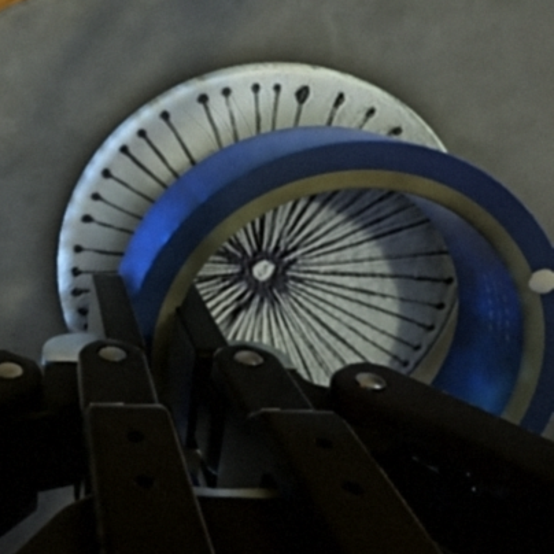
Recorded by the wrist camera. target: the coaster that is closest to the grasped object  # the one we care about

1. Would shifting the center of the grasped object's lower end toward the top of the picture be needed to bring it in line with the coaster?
Yes

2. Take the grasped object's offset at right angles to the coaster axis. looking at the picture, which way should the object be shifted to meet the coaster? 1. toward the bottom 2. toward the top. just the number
2

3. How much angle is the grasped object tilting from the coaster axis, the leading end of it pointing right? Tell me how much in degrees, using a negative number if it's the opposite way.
-1

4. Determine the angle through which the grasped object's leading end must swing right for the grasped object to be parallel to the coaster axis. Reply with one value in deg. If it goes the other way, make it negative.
1

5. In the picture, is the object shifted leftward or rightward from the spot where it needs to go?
It's shifted rightward.

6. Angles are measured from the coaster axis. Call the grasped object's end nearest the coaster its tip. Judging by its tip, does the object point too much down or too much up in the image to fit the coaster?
down

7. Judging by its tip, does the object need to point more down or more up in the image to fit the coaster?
up

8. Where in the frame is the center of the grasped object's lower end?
[303, 317]

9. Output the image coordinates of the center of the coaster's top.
[262, 272]

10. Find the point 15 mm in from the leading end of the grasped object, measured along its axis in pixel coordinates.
[328, 341]

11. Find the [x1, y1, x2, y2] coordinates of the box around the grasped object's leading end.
[110, 126, 499, 487]

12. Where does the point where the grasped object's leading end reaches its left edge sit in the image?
[109, 316]

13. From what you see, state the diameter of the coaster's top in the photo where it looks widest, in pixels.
421

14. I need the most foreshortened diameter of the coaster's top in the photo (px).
370

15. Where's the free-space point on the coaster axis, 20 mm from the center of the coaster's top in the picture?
[287, 307]

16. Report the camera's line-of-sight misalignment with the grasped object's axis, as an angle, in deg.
29

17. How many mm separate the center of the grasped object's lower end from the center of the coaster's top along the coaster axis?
9.2 mm

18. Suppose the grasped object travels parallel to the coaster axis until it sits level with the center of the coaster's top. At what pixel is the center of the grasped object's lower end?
[291, 301]

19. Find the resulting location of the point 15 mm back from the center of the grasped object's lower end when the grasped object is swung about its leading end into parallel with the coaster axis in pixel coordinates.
[326, 347]

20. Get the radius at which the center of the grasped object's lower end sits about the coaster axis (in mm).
11.3
